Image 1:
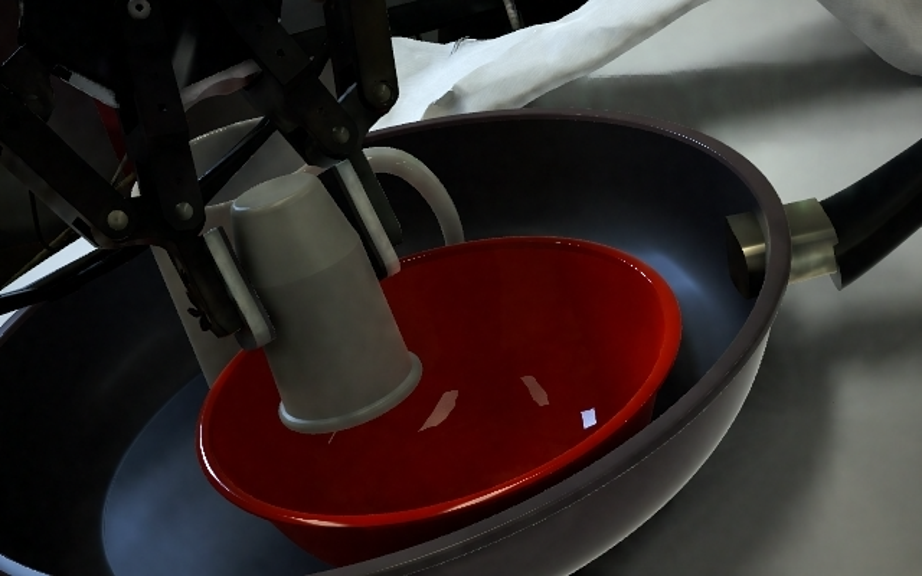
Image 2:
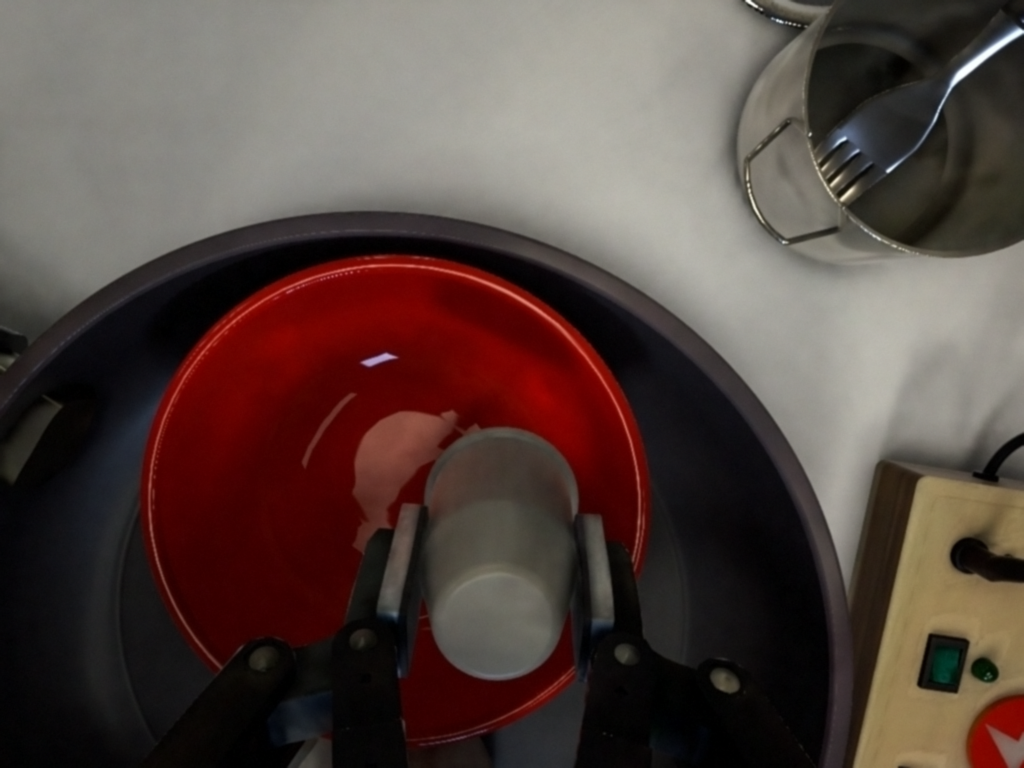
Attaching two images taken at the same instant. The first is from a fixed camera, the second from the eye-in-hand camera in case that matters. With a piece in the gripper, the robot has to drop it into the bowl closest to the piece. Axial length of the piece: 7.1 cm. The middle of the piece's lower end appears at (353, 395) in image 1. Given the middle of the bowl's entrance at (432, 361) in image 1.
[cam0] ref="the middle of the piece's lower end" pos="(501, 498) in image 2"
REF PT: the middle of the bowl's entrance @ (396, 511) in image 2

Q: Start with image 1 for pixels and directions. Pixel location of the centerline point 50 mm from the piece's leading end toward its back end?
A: (297, 252)

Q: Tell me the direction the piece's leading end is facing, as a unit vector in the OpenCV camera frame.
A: [0.31, 0.88, 0.37]

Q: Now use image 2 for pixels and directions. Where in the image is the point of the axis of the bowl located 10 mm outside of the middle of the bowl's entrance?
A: (392, 521)

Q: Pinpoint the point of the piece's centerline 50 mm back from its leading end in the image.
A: (498, 578)

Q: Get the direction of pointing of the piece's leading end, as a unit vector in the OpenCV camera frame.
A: [0.00, -0.22, 0.98]

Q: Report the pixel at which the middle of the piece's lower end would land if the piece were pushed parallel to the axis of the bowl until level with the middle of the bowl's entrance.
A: (501, 490)

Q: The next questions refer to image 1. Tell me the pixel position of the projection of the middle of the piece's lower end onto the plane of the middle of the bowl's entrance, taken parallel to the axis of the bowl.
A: (361, 420)

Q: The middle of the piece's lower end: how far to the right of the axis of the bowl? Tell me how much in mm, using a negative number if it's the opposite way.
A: -27.5

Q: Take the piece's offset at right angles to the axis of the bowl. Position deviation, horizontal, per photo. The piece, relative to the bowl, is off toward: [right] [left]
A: Left

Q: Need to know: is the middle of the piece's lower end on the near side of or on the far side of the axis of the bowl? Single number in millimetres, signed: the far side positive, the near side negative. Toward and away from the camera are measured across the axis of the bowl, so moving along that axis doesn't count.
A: -20.0

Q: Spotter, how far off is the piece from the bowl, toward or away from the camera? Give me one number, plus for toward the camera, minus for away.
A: +20.0 mm

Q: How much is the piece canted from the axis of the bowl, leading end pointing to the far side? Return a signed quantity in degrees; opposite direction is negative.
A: -7

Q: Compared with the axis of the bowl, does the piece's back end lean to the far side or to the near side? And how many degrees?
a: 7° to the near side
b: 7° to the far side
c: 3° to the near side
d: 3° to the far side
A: b

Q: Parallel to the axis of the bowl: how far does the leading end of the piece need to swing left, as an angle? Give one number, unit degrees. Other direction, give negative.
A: +2

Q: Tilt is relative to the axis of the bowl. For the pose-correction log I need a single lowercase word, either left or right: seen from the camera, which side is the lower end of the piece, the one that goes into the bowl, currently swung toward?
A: right

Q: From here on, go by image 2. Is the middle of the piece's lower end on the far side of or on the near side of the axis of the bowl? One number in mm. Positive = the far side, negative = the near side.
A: -14.8
